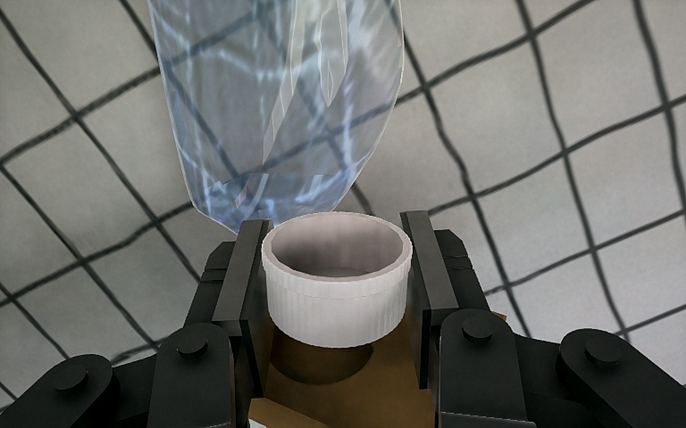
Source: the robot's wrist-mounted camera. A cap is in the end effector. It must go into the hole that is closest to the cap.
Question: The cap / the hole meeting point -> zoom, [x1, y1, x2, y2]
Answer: [210, 168, 470, 428]
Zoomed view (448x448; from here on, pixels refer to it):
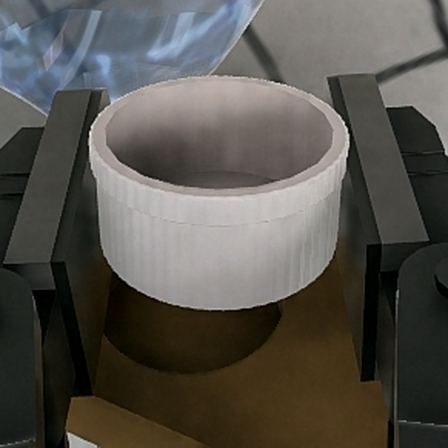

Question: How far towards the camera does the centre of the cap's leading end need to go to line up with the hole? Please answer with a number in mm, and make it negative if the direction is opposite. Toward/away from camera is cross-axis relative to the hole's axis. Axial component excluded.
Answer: -14.7

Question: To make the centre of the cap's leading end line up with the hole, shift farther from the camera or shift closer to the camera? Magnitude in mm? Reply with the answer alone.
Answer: 14.7 mm farther

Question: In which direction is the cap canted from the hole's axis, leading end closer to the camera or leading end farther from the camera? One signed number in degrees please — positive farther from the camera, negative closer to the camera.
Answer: -14

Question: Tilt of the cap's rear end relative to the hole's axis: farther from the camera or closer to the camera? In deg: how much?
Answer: 14° farther
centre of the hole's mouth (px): (189, 288)
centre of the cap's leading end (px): (218, 238)
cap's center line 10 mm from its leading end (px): (219, 173)
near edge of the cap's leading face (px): (222, 316)
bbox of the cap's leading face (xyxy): [101, 177, 335, 316]
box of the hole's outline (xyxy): [93, 217, 285, 373]
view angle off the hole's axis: 38°
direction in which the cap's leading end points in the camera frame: [-0.01, 0.91, 0.42]
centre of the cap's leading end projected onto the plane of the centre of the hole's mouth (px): (218, 365)
